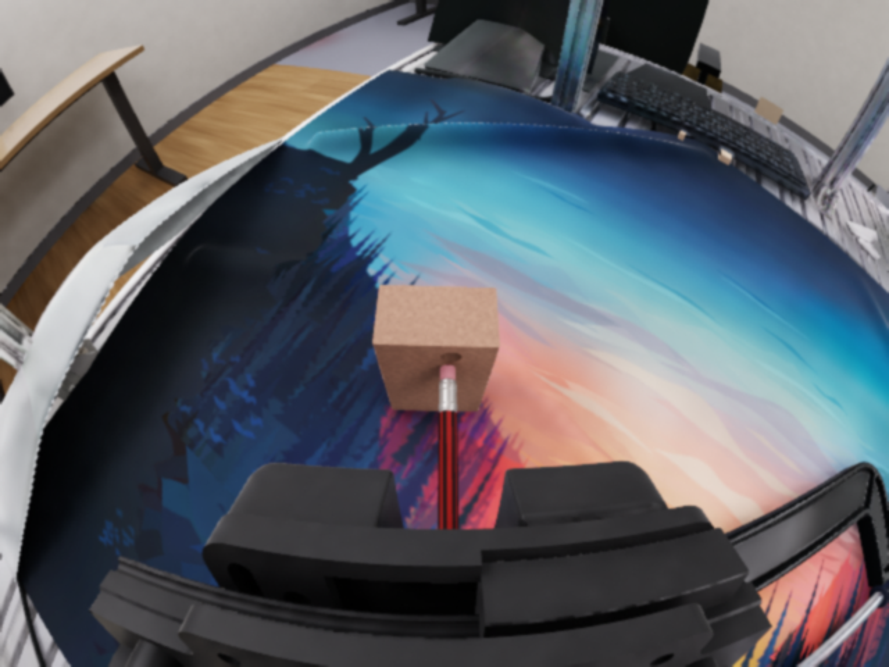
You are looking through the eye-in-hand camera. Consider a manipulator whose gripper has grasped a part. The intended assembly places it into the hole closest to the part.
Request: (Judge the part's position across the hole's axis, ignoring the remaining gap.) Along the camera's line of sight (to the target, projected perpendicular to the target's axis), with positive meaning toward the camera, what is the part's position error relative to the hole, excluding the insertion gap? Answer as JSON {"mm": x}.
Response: {"mm": -9}

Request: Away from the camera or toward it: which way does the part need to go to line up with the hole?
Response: toward

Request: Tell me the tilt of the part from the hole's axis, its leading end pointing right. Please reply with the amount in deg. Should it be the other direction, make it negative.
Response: -1

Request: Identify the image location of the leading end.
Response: x=447, y=367

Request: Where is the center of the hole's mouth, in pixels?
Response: x=451, y=357

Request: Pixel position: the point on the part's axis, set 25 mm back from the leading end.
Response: x=448, y=419

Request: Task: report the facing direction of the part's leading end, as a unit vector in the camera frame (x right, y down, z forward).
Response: [0.00, -0.88, 0.48]

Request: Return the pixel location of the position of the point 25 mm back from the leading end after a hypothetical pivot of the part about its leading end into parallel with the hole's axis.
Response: x=447, y=419

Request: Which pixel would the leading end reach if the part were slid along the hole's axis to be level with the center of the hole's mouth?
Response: x=447, y=365
